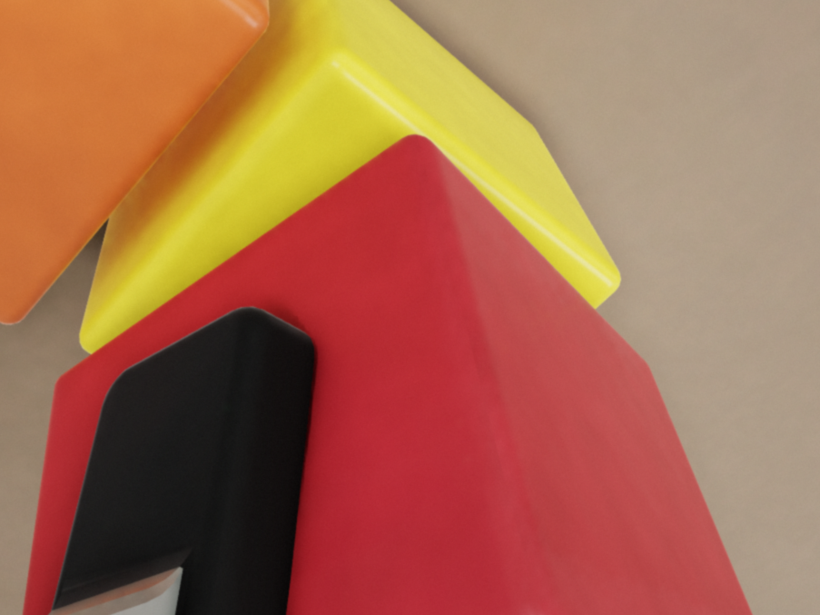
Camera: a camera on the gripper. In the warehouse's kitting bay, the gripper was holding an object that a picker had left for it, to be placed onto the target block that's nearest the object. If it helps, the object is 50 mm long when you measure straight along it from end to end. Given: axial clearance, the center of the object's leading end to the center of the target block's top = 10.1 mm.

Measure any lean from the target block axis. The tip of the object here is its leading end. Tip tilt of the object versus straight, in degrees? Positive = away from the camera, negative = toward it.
-12°

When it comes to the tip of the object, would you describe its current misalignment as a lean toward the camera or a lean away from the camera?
Toward

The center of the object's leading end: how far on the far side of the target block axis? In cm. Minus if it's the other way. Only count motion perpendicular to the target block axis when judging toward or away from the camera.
0.00

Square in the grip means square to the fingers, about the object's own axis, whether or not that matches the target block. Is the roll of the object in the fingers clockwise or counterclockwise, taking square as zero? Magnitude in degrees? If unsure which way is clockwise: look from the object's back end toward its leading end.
Clockwise, 6 deg

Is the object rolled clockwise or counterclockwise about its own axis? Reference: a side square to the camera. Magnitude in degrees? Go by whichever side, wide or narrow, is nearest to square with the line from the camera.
Counterclockwise, 33 deg

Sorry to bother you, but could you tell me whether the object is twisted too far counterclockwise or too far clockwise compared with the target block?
Clockwise
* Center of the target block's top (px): (361, 317)
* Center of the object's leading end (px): (371, 366)
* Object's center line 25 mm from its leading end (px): (402, 561)
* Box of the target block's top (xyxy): [70, 46, 630, 513]
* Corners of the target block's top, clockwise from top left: (336, 46), (630, 285), (378, 513), (70, 351)
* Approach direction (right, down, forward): [-0.17, -0.53, 0.83]
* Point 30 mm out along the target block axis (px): (389, 490)
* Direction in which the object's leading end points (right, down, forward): [-0.18, -0.70, 0.69]
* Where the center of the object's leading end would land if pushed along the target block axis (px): (363, 316)
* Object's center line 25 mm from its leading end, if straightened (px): (398, 529)
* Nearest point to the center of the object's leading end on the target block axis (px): (369, 367)
